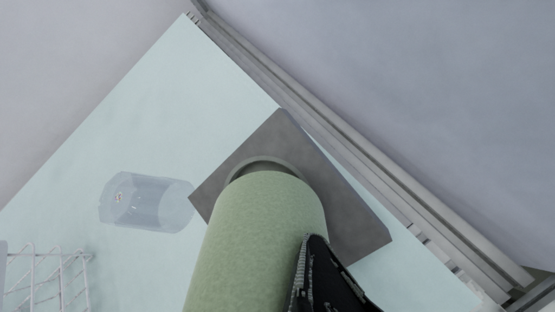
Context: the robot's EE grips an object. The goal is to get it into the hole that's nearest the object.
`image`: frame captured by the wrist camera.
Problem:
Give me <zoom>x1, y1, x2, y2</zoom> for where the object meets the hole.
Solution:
<zoom>130, 2, 440, 312</zoom>
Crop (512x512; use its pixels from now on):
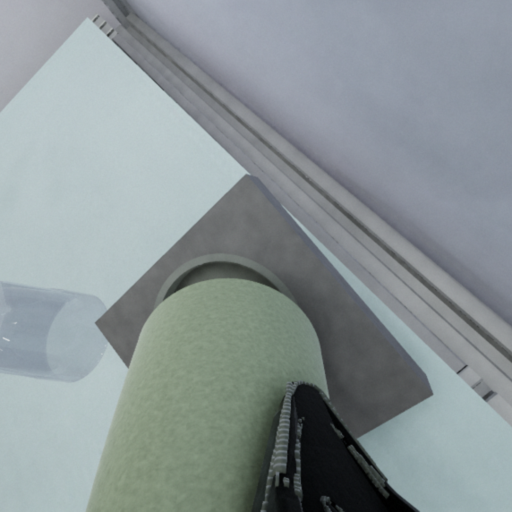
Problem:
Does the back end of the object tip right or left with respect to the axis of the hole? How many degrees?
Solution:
right, 18 degrees
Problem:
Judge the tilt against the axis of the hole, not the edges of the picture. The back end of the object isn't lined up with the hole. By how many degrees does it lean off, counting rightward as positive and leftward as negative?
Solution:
+18°
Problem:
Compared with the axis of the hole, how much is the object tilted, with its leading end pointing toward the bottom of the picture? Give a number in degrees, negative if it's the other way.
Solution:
-9
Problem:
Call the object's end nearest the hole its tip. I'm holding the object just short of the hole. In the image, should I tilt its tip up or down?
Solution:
Down
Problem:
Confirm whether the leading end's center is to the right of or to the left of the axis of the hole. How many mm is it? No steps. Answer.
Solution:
right, 15.9 mm
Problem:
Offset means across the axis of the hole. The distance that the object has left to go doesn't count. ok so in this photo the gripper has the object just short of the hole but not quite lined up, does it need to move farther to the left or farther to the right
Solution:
farther to the left
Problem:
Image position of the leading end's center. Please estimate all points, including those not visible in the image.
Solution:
x=228, y=364
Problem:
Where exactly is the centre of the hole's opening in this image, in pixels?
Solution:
x=223, y=335
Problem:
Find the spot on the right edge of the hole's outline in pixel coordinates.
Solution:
x=299, y=345
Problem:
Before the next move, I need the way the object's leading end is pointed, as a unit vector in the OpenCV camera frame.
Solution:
[0.00, -0.28, 0.96]
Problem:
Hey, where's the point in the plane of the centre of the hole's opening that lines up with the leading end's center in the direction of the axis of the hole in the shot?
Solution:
x=251, y=338
